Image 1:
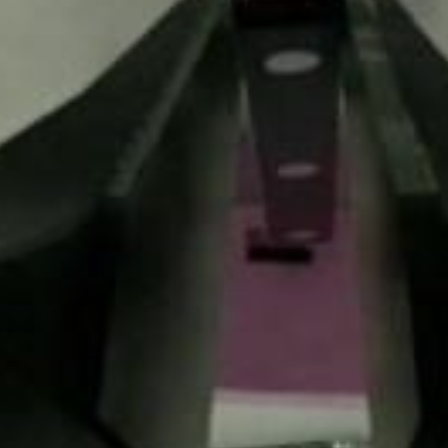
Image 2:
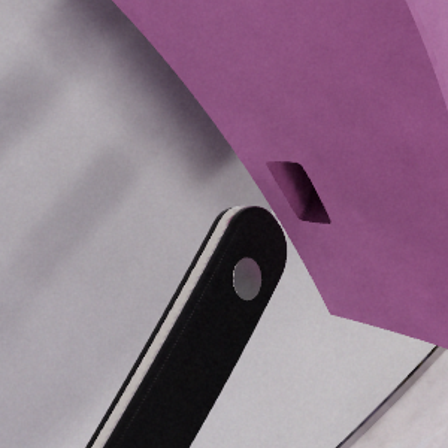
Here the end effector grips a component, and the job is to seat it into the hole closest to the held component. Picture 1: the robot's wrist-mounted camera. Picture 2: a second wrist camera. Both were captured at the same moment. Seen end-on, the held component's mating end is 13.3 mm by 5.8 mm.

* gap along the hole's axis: 10.1 mm
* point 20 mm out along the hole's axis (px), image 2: (255, 283)
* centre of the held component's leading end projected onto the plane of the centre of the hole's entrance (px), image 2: (286, 173)

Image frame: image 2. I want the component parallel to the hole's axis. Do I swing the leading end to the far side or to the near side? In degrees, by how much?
0.4 degrees to the far side
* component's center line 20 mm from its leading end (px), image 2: (211, 318)
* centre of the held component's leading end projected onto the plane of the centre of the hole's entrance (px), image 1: (301, 245)
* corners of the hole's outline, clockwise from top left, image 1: (243, 227), (314, 230), (313, 264), (242, 261)
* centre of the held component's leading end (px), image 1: (300, 235)

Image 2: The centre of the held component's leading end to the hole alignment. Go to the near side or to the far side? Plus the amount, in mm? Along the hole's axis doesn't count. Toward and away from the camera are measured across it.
3.4 mm to the far side

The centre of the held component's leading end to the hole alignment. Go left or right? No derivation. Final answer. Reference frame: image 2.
right

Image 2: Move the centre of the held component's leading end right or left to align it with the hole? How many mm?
3.3 mm right
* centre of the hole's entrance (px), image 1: (278, 246)
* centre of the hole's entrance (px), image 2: (299, 193)
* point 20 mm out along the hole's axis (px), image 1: (275, 224)
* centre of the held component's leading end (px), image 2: (265, 216)
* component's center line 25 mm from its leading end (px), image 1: (299, 205)

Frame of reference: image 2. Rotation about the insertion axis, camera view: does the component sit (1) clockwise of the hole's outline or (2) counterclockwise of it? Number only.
2

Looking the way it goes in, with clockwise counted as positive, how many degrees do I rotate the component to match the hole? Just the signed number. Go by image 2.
+7.4
